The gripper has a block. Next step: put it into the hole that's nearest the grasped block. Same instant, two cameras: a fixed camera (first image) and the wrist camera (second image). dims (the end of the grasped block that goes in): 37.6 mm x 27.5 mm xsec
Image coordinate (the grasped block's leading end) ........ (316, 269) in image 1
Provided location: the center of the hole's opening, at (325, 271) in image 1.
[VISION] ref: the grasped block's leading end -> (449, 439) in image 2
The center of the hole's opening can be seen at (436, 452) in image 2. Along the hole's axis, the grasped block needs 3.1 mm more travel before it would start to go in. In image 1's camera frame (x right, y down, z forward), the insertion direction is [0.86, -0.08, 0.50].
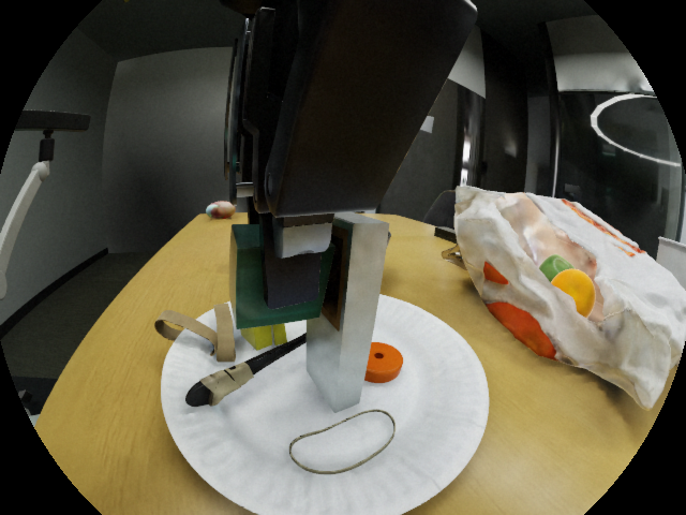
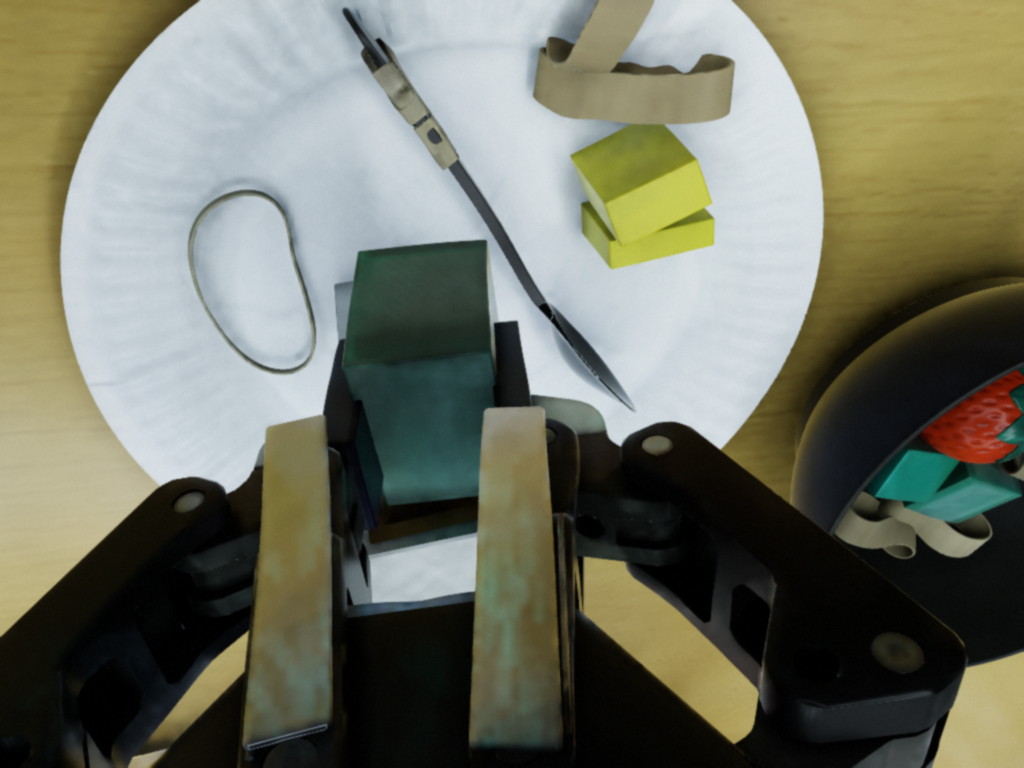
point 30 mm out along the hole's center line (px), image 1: (262, 279)
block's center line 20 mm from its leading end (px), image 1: (276, 272)
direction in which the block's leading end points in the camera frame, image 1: [0.84, -0.03, 0.54]
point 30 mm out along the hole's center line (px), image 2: (416, 346)
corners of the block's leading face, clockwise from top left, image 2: (395, 389), (506, 378), (512, 496), (385, 509)
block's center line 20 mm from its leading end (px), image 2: (435, 373)
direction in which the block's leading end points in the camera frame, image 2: [0.10, 0.74, 0.67]
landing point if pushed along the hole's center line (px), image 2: (451, 449)
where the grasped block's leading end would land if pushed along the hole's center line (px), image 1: (322, 269)
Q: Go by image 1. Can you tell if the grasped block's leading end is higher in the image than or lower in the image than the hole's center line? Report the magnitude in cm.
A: 0.1 cm higher
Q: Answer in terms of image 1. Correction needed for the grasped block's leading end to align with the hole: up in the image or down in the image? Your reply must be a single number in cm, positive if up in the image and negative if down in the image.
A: -0.1
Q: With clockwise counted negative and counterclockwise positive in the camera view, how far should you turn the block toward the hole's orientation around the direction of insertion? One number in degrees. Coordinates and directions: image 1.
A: +9.5°
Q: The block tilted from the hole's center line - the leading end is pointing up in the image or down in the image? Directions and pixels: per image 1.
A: down
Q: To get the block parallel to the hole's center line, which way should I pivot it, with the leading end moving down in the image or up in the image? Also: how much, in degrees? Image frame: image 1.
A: 2.7° up
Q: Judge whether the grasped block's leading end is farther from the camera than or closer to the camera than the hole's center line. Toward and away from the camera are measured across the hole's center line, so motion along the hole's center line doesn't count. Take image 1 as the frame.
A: farther
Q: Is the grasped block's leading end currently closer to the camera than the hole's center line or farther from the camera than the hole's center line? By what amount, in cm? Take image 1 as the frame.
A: 0.3 cm farther
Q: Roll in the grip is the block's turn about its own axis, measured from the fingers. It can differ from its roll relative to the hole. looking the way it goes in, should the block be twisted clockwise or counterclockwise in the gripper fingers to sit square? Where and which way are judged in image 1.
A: counterclockwise
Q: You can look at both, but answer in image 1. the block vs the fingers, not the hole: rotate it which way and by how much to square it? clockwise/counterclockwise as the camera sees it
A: counterclockwise, 1.8°
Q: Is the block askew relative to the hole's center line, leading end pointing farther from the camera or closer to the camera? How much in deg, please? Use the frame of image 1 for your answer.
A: 3.0° farther
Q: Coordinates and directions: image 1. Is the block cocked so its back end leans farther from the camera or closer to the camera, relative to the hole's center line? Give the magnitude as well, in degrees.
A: 3.0° closer
